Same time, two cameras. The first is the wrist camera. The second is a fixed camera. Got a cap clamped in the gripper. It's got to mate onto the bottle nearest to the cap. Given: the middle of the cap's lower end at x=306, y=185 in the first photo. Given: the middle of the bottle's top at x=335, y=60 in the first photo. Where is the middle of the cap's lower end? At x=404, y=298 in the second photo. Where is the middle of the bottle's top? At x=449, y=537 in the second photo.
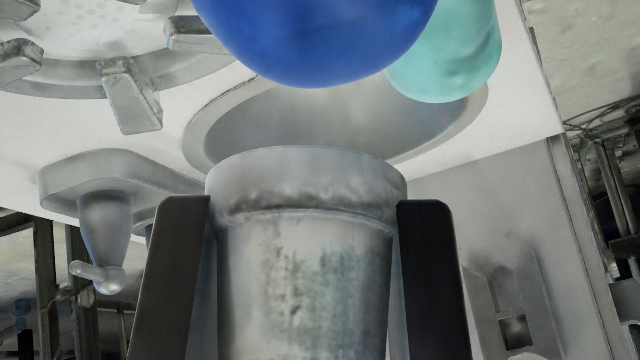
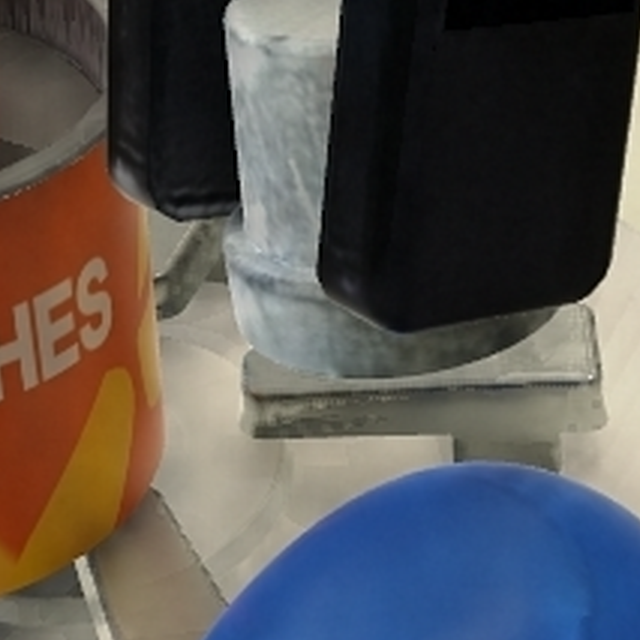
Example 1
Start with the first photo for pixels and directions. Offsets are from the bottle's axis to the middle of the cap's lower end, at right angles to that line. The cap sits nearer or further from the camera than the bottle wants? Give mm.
Nearer, 3.0 mm.

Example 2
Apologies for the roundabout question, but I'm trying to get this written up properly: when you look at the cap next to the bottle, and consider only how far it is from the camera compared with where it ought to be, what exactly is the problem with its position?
It's too close to the camera

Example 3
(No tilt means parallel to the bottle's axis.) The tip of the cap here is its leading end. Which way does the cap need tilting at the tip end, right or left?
Left

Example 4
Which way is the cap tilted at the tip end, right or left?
Right

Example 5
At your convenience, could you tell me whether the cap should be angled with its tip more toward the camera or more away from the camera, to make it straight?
Toward

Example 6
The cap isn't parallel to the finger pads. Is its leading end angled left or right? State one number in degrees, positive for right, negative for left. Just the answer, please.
1

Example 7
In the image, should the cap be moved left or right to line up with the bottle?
Right

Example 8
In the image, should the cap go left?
No
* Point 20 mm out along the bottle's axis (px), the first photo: x=363, y=194
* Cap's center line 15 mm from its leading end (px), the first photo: x=303, y=301
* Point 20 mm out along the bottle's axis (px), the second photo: x=437, y=339
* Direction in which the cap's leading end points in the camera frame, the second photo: [0.08, 0.82, 0.57]
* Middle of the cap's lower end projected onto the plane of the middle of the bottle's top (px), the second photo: x=416, y=477
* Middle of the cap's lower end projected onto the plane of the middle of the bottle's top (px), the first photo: x=283, y=59
